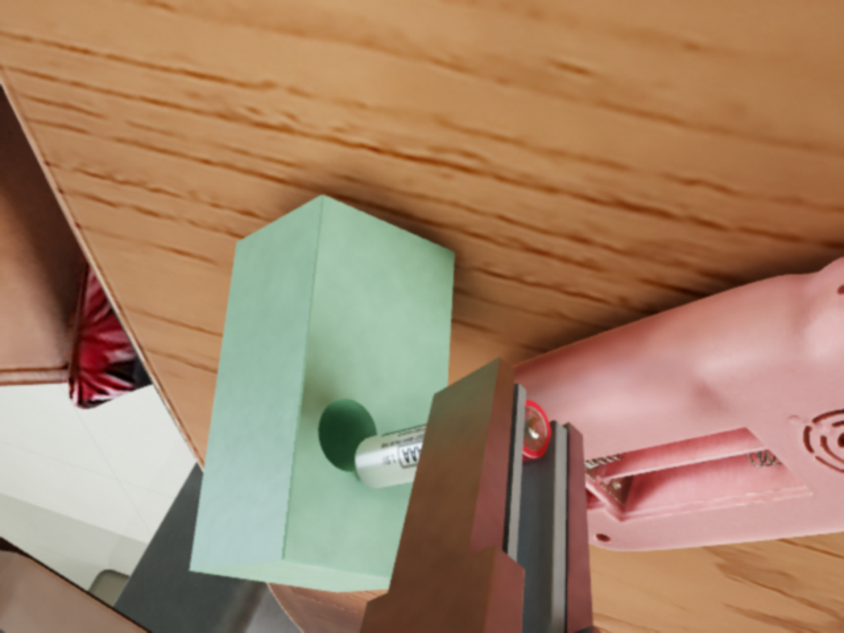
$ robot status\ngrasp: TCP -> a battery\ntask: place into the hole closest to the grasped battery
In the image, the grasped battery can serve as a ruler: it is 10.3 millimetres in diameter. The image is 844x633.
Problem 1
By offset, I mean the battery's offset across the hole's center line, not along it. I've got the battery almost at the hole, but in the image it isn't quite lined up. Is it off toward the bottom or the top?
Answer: bottom
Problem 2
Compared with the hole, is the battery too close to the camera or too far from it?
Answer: Too far
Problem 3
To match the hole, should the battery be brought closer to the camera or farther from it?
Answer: Closer
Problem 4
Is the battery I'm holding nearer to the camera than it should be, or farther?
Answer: It's farther than it should be.
